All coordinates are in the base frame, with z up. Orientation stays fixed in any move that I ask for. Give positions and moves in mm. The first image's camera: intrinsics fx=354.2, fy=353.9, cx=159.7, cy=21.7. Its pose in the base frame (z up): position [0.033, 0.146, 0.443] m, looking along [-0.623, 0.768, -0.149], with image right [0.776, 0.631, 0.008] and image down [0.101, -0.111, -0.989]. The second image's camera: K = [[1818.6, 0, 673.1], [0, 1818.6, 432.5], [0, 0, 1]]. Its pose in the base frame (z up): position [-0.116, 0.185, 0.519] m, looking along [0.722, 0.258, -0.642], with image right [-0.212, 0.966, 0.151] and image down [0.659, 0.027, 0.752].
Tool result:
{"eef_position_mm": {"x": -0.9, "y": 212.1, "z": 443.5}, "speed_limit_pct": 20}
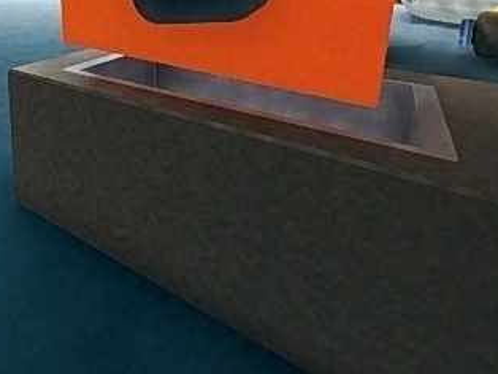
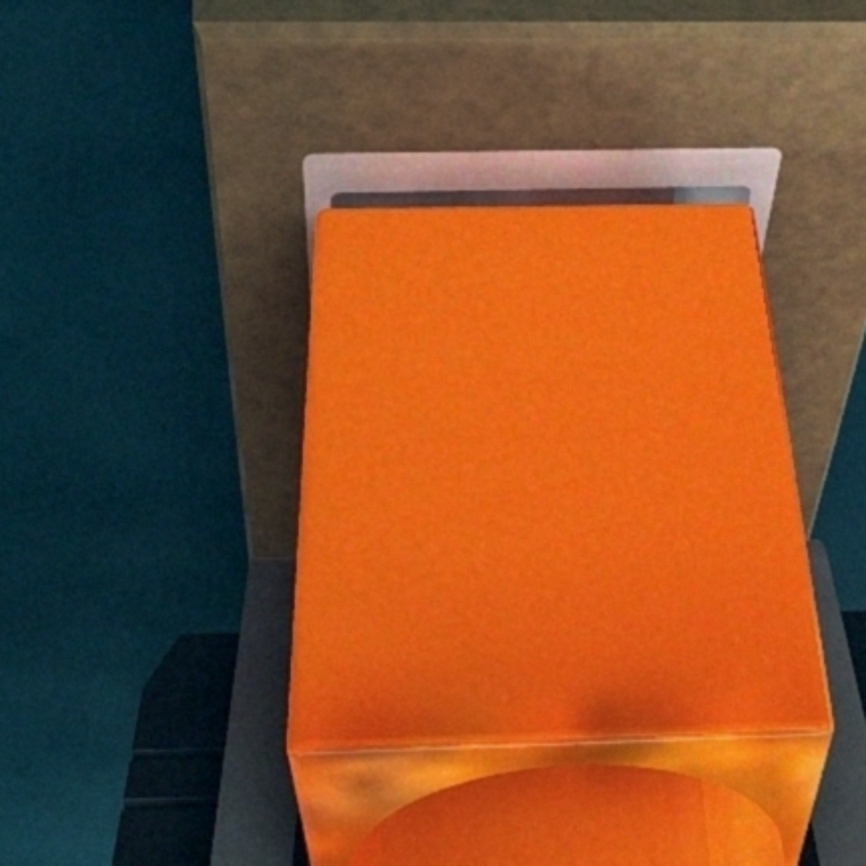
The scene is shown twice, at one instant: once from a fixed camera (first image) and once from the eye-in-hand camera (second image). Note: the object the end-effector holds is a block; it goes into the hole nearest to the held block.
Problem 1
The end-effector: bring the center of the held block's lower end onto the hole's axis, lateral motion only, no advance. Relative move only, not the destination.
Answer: {"x": 5.4, "y": 0.5, "z": 0.0}
